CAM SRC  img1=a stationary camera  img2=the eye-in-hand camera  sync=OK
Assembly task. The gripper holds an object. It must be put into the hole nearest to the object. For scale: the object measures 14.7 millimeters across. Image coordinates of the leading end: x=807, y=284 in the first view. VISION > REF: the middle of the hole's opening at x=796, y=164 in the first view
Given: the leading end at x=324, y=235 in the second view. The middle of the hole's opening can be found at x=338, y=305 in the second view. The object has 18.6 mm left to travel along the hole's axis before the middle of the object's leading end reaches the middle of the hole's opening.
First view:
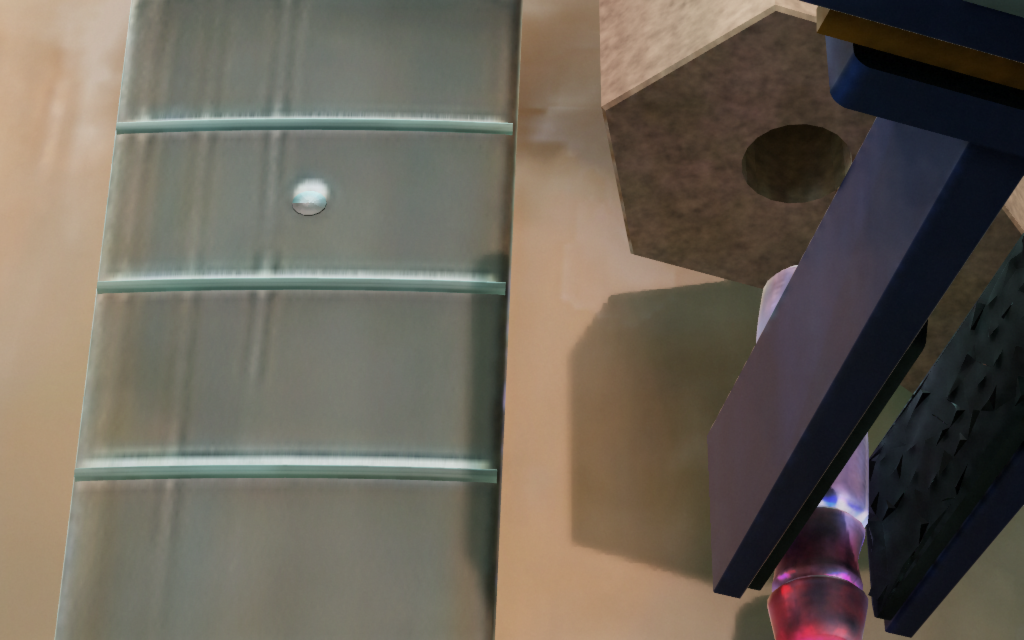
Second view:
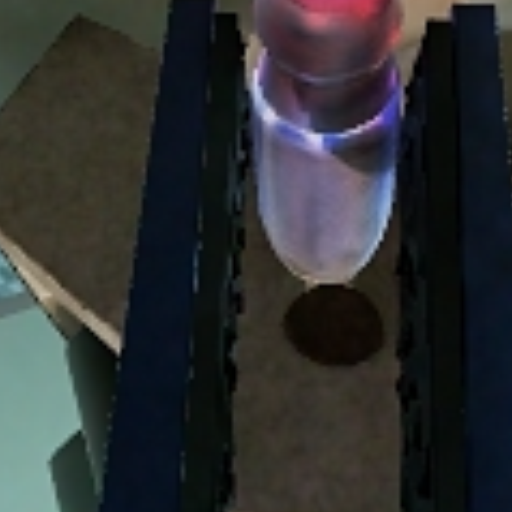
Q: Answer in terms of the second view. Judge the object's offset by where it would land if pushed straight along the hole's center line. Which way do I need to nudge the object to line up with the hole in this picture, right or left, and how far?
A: Right, 2.3 mm
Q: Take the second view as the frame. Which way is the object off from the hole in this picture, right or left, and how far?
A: Left, 2.3 mm
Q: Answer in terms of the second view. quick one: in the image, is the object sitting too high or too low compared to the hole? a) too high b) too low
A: a
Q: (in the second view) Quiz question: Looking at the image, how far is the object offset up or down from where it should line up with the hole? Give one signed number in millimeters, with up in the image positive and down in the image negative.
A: +4.4 mm
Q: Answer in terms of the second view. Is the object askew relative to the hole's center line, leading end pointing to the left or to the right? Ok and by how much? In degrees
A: 1.2° right
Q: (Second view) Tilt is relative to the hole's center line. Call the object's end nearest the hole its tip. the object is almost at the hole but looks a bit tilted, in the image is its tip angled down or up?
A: its tip is angled down.
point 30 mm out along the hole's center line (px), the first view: x=809, y=321
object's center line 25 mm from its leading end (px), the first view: x=812, y=438
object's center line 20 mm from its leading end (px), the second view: x=326, y=163
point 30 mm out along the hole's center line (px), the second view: x=348, y=251
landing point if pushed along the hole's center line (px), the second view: x=321, y=270
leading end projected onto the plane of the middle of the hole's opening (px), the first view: x=799, y=189
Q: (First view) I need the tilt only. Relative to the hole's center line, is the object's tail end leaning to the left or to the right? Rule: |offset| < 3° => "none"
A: none
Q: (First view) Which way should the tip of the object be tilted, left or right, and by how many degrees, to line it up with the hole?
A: Left, 2.4 degrees
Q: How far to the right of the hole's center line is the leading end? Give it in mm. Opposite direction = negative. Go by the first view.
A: 0.1
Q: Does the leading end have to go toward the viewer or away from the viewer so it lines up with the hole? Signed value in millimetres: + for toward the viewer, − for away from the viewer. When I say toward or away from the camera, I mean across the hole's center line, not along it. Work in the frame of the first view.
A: 5.0
